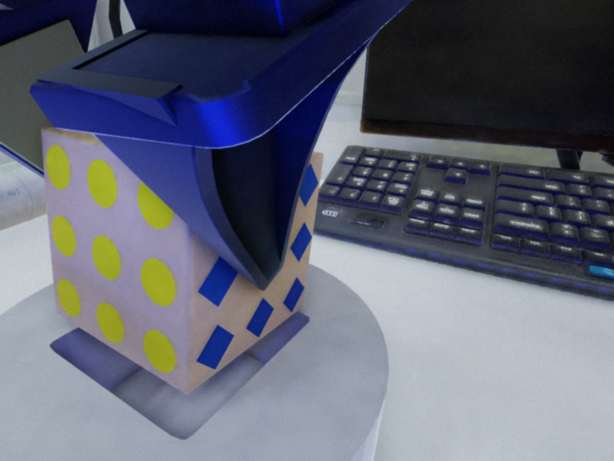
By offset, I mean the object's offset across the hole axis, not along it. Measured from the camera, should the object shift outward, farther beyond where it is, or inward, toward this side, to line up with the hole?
Inward
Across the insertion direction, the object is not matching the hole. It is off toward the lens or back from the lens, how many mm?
Back from the lens, 4.3 mm.
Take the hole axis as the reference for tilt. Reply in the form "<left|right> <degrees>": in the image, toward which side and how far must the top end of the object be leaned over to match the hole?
left 5.1
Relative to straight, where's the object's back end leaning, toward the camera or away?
It's leaning away from the camera.
